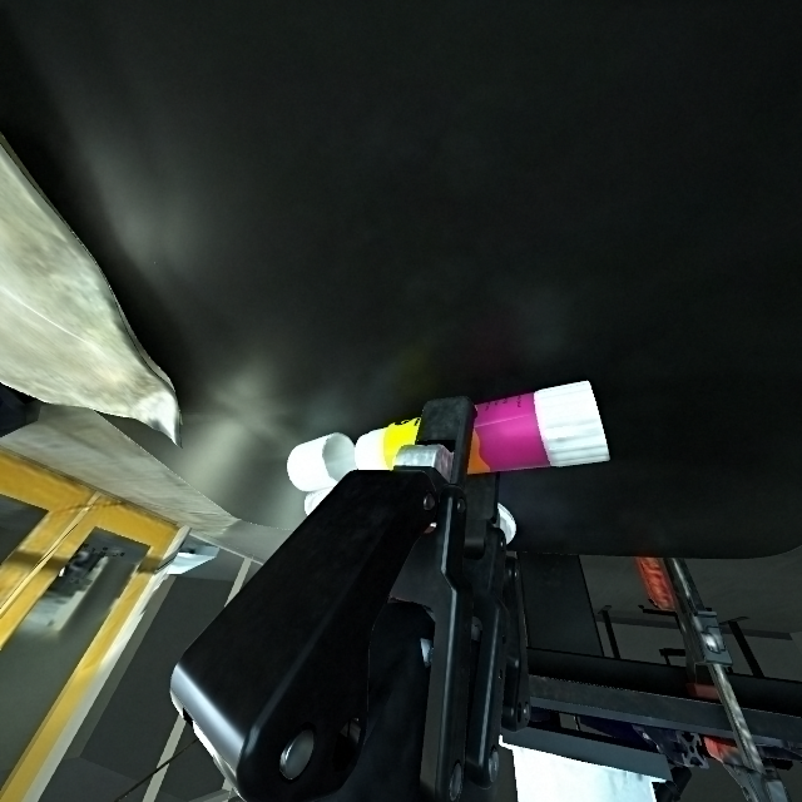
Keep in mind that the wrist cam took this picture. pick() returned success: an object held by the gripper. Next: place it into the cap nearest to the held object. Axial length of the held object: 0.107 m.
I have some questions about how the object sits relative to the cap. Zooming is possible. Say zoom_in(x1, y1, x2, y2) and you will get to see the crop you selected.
zoom_in(230, 280, 550, 600)
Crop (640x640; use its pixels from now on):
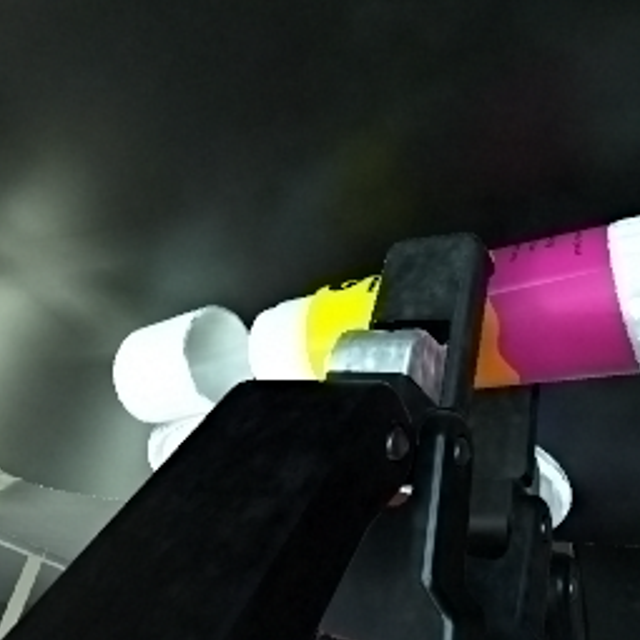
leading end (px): [276, 352]
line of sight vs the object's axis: 51°
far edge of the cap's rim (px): [252, 348]
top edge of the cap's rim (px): [212, 309]
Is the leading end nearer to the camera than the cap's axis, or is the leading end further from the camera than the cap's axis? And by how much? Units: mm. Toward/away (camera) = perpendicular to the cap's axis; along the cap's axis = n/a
0.5 mm nearer
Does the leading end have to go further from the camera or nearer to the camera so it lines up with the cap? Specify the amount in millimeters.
0.5 mm further
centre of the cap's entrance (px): [222, 356]
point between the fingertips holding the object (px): [470, 293]
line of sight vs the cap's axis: 48°
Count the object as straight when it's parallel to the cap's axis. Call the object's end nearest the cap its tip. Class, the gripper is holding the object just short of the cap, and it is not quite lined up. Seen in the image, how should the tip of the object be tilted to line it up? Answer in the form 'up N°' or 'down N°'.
down 4°
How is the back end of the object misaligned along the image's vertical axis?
Tilted down
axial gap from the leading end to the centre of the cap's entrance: 19.8 mm
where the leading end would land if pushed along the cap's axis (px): [223, 365]
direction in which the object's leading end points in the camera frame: [-0.83, 0.22, 0.51]
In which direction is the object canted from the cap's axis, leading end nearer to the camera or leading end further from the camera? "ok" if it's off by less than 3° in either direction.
ok
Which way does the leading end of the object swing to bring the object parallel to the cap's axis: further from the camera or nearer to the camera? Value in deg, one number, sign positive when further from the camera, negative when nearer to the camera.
-1
